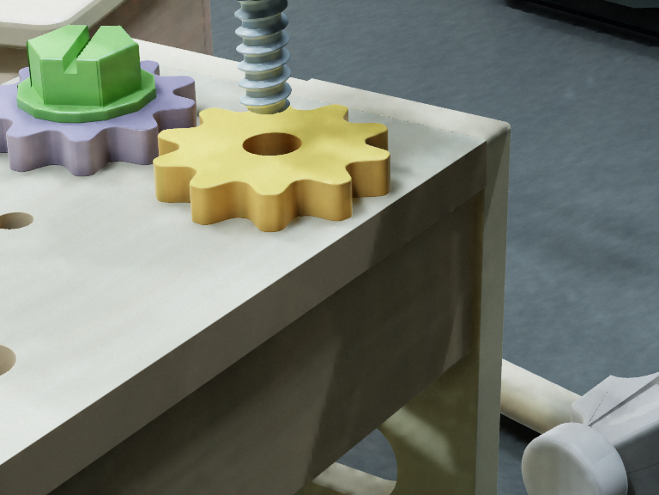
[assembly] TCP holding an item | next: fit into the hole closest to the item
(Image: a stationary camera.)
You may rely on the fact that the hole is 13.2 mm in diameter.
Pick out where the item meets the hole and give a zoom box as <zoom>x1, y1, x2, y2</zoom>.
<zoom>160, 0, 420, 260</zoom>
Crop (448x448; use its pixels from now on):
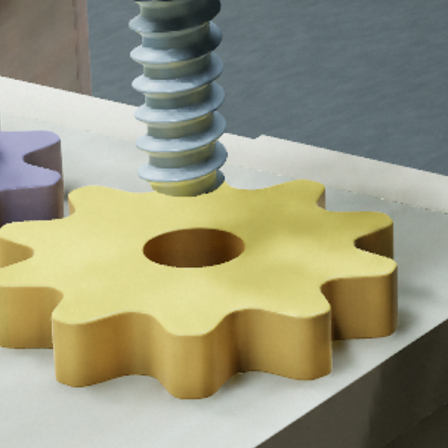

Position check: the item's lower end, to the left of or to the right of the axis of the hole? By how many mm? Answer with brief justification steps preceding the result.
Leading end at (182, 183), hole at (193, 247)
Gap along the axis ≈ 9.6 mm
Pushed straight in, it lands at (186, 251)
Its miss has a component of 7.9 px left
Scale that way ≈ 7.68 px/mm
Offset = 7.9 / 7.68 = 1.0 mm
So: left, 1.0 mm

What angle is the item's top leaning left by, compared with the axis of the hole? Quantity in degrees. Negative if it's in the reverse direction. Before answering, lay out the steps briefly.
Leading end at (182, 183)
20 mm back along its center line: (175, 36)
If it were straight, that would be at (176, 35)
The difference has a component of 0.7 px left
At about 7.93 px/mm, that's 0.7 / 7.93 = 0.1 mm
Its top leans asin(0.1 / 20) = 0° that way
So: 0

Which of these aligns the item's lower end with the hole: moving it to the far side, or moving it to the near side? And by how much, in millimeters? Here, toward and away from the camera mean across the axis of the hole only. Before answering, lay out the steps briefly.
Leading end at (182, 183), hole at (193, 247)
Gap along the axis ≈ 9.6 mm
Pushed straight in, it lands at (186, 251)
Its miss has a component of 4.2 px to the near side
Scale that way ≈ 3.01 px/mm
Offset = 4.2 / 3.01 = 1.4 mm
So: far side, 1.4 mm

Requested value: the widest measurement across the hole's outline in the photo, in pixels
102 px

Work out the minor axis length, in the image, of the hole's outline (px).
40 px

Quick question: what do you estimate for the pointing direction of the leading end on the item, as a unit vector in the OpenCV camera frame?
[0.03, 0.89, 0.45]

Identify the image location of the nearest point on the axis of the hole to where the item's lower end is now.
(190, 178)
